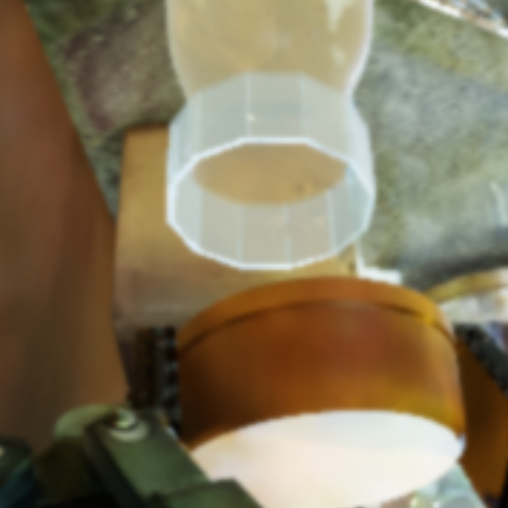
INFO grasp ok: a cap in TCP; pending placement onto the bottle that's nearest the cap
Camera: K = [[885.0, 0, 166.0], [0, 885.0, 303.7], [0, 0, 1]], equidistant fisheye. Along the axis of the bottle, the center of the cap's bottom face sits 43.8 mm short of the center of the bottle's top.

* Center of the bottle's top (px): [270, 209]
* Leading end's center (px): [310, 353]
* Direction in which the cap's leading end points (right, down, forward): [-0.01, -0.84, 0.54]
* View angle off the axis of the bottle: 51 degrees
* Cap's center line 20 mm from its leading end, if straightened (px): [314, 451]
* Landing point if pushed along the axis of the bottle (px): [300, 176]

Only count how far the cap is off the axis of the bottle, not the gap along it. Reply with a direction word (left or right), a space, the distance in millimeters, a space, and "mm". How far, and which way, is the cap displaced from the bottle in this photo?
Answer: right 7.0 mm

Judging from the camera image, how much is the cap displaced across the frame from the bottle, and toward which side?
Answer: 7.0 mm toward the right

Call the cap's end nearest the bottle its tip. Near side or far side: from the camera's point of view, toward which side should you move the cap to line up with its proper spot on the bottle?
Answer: Far side

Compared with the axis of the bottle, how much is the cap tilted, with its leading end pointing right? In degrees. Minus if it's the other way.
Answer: -3
